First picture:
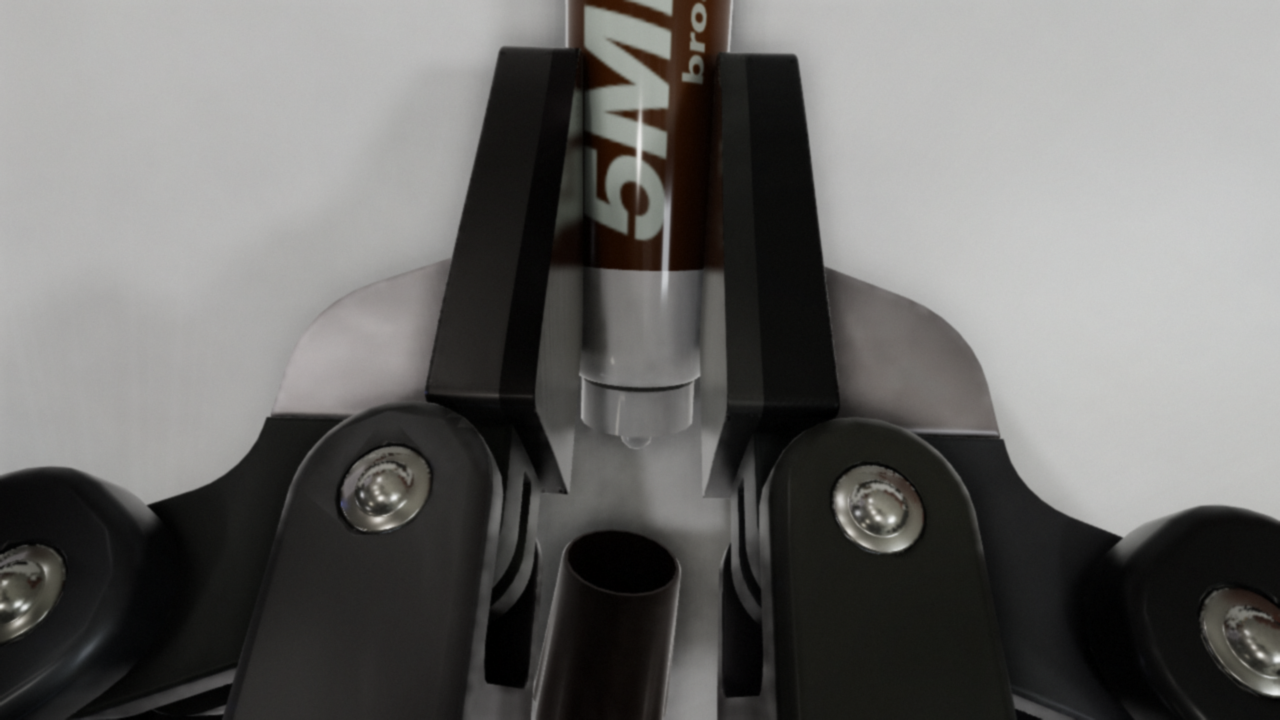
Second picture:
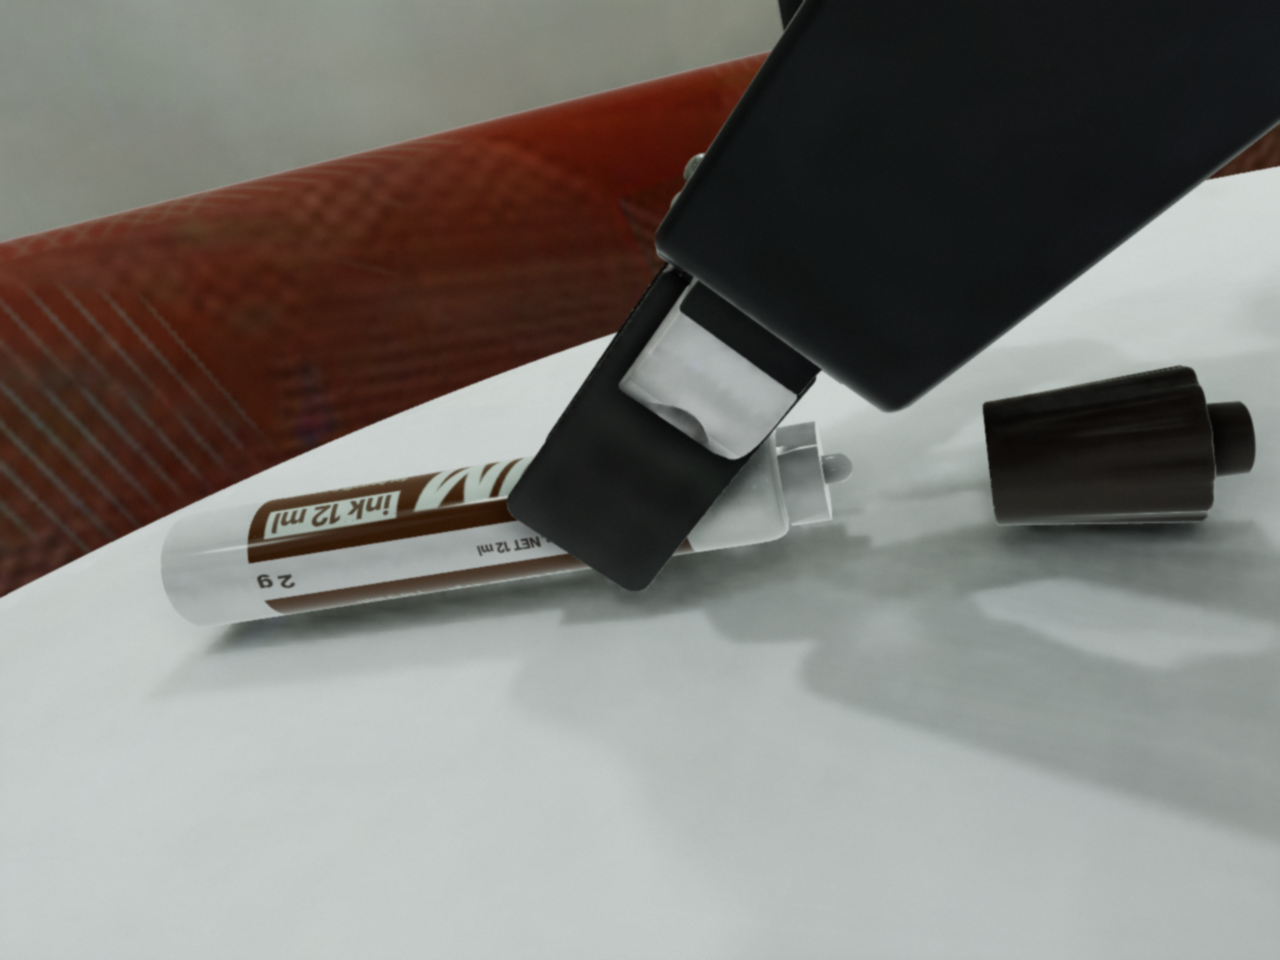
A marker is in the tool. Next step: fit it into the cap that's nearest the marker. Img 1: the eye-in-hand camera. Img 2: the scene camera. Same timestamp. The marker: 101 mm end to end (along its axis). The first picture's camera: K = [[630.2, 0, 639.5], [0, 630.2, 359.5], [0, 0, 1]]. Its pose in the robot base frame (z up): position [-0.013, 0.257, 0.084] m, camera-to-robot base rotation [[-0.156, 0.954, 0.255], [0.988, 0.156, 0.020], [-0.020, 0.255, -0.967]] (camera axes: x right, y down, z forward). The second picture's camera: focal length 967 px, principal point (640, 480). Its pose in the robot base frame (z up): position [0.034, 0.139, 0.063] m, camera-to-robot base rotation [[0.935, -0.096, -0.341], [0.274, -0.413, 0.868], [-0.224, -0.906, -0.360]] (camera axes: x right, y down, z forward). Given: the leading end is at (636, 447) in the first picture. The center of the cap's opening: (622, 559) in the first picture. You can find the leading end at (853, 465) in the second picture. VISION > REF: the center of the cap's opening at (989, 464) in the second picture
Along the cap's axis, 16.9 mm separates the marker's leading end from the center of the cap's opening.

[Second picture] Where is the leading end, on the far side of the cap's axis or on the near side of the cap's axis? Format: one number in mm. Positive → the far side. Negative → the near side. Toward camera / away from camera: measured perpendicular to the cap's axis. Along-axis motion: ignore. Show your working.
The second picture: leading end at (853, 465), cap at (989, 464)
The first picture: leading end at (636, 447), cap at (622, 559)
Let g be the gap along the axis, d the offset away from the second picture's camera, and s the offset downward in the second picture
s ≈ -1.8 mm
In the second picture it looks 16.9 mm out along the axis: 1.0 g + 0.01 d = 16.9
In the first picture it looks -0.4 mm across the axis (right is positive): 0.9 d - 0.43 s = -0.4
Solving: g = 16.9 mm, d = -1.3 mm
Final answer: -1.3
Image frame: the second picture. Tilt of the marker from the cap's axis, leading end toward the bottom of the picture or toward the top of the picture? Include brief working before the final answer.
Leading end at (853, 465)
50 mm back along its center line: (504, 521)
If it were straight, that would be at (516, 502)
The difference has a component of 17.7 px toward the bottom of the picture
At about 6.79 px/mm, that's 17.7 / 6.79 = 2.6 mm
Its rear end leans asin(2.6 / 50) = 3° that way, so its leading end points toward the top of the picture
Final answer: Up
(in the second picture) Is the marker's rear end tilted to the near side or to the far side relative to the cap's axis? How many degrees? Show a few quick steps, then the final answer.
If it were straight, the marker would be seen about 97° from end-on
It's seen about 91° from end-on
Its rear end leans 97 - 91 = 6° to the near side, so its leading end points to the far side
Final answer: Near side, 6°
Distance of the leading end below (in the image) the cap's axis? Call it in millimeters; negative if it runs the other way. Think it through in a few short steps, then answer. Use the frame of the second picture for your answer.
Leading end at (853, 465), cap at (989, 464)
Gap along the axis ≈ 16.9 mm
Pushed straight in, it lands at (987, 450)
Its miss has a component of 13.8 px toward the top of the picture
Scale that way ≈ 7.83 px/mm
Offset = 13.8 / 7.83 = 1.8 mm
Final answer: -1.8
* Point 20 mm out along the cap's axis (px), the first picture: (643, 419)
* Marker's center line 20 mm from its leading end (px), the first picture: (640, 284)
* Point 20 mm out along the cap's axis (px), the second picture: (832, 480)
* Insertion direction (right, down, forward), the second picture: [0.94, -0.11, -0.33]
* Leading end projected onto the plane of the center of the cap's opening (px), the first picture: (617, 568)
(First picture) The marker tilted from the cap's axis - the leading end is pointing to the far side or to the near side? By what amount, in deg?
0°
